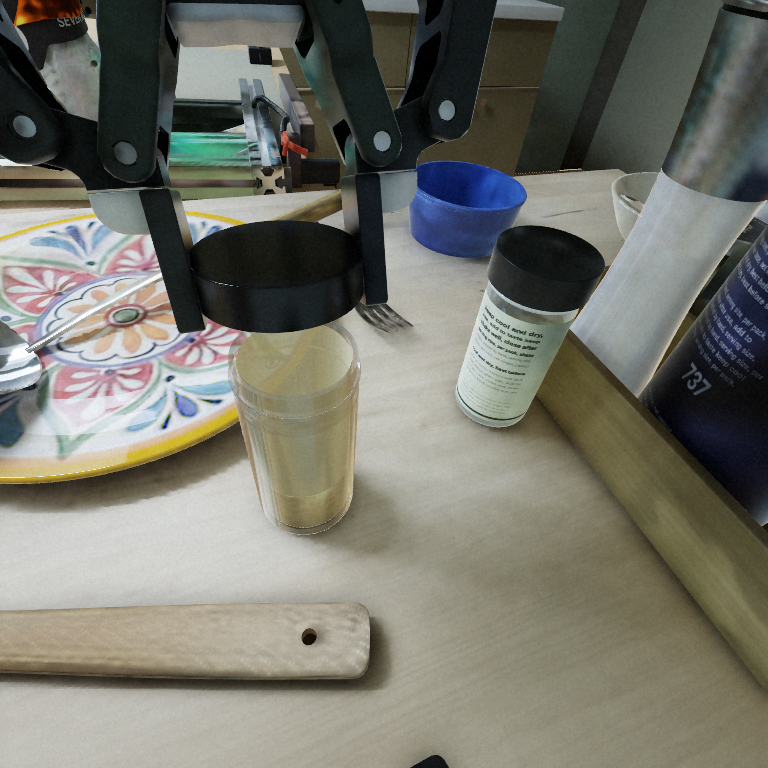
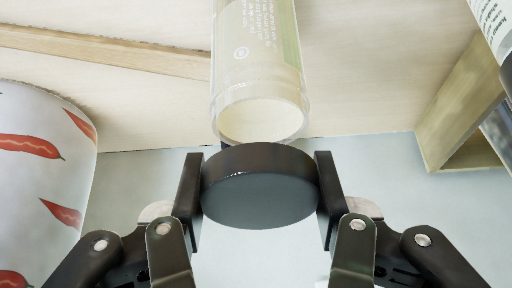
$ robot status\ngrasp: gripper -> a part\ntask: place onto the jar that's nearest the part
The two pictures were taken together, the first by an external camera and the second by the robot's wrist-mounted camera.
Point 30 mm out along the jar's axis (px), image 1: (288, 279)
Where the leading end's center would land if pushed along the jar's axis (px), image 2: (256, 125)
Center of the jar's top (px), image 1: (294, 352)
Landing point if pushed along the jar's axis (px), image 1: (288, 352)
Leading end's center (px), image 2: (258, 177)
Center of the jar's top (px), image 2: (260, 126)
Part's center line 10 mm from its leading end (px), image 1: (278, 258)
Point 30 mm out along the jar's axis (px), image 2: (264, 185)
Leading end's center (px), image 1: (282, 289)
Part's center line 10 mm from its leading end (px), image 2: (259, 198)

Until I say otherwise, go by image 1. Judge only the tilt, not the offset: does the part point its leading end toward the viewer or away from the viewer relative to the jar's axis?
Toward

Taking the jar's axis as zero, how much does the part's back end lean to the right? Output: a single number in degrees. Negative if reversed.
-1

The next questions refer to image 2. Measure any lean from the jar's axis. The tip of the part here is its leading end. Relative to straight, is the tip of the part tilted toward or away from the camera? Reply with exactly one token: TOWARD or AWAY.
AWAY
